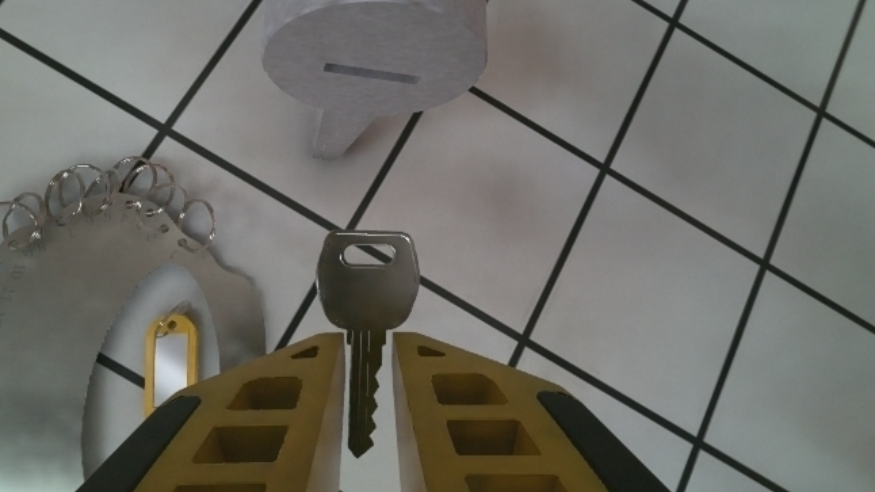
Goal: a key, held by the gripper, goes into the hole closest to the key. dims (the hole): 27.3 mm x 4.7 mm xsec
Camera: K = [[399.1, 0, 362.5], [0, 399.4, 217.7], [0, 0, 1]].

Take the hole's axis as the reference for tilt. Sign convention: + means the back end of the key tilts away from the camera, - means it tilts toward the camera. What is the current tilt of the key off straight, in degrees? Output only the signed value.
+5
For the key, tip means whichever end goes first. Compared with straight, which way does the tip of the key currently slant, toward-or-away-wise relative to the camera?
Toward the camera
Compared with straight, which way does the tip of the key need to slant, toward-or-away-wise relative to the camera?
Away from the camera
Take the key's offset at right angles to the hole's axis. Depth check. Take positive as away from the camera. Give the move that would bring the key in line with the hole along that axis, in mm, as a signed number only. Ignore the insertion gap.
+8.9
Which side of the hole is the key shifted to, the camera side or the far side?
The camera side, 8.9 mm.
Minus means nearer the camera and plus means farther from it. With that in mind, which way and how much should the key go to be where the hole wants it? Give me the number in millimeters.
+8.9 mm
